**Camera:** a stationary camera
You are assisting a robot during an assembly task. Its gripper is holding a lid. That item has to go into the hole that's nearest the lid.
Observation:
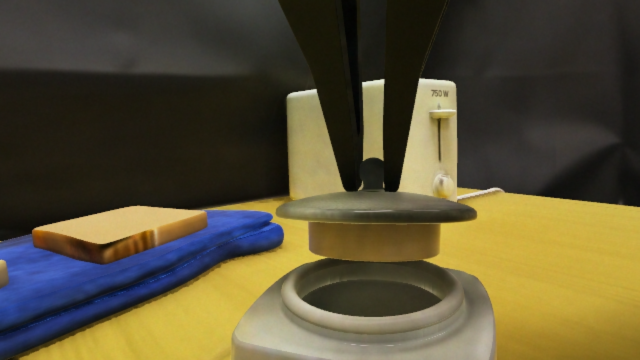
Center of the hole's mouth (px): (369,280)
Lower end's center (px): (373,251)
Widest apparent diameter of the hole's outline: 154 px
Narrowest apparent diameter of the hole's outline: 59 px
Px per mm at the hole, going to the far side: 1.4
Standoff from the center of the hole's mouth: 5.9 mm
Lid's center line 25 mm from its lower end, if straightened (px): (371,164)
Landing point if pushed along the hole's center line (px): (373,271)
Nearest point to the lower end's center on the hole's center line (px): (368,258)
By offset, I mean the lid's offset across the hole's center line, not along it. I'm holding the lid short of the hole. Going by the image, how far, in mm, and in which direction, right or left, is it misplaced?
1.2 mm, right
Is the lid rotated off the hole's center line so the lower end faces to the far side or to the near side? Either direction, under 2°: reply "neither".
Near side
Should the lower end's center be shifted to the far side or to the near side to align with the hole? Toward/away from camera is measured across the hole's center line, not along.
Near side
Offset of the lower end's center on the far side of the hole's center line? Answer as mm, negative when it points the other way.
6.5
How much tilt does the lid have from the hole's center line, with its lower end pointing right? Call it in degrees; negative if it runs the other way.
-1
